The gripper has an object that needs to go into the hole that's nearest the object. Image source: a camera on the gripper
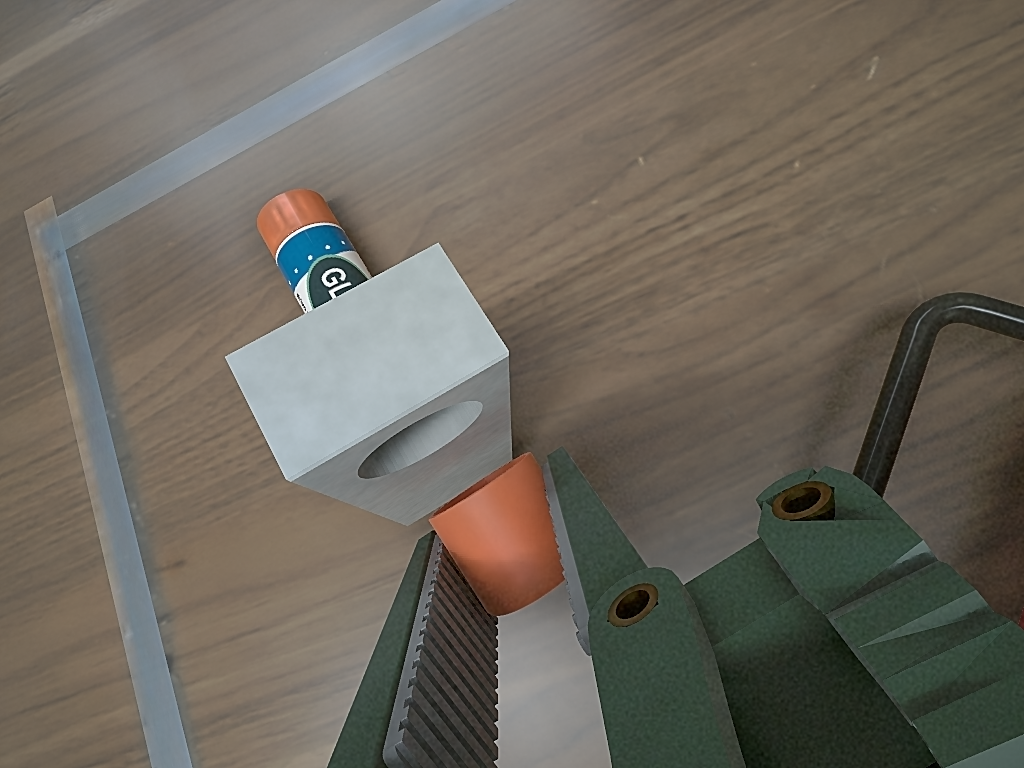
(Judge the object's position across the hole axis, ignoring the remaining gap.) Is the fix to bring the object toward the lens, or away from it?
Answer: Toward the lens, 18.1 mm.
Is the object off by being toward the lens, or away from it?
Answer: Away from the lens, 18.1 mm.
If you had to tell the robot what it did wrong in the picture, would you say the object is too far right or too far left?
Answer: I'd say it's too far right.
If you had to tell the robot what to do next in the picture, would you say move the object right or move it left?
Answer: I'd say move it left.
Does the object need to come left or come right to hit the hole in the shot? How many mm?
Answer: Left, 5.7 mm
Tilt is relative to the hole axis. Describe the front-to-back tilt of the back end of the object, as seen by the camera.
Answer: Leaning away from the camera
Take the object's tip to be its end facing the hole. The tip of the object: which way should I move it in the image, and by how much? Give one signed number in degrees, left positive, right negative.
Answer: -2°
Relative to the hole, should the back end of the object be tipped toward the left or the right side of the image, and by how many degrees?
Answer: Toward the left side, 2 degrees
